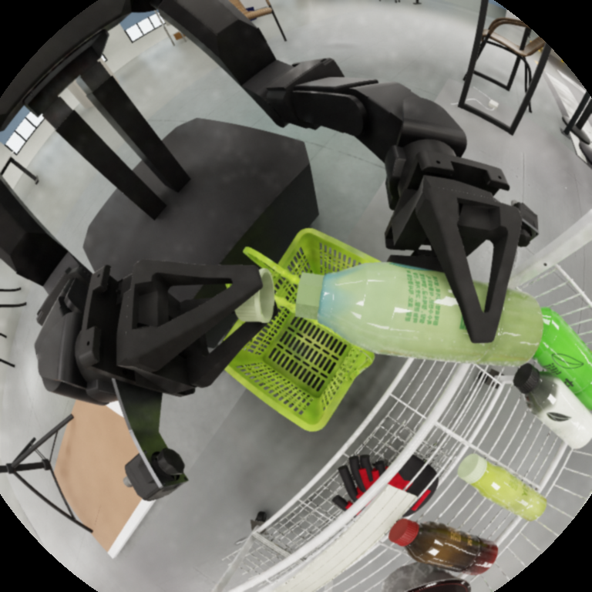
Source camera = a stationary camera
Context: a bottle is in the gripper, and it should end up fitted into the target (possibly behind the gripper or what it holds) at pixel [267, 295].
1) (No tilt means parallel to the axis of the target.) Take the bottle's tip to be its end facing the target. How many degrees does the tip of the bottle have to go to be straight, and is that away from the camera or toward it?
3°, away from the camera
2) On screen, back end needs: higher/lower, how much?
Higher, 10°
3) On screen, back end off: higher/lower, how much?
Lower, 10°
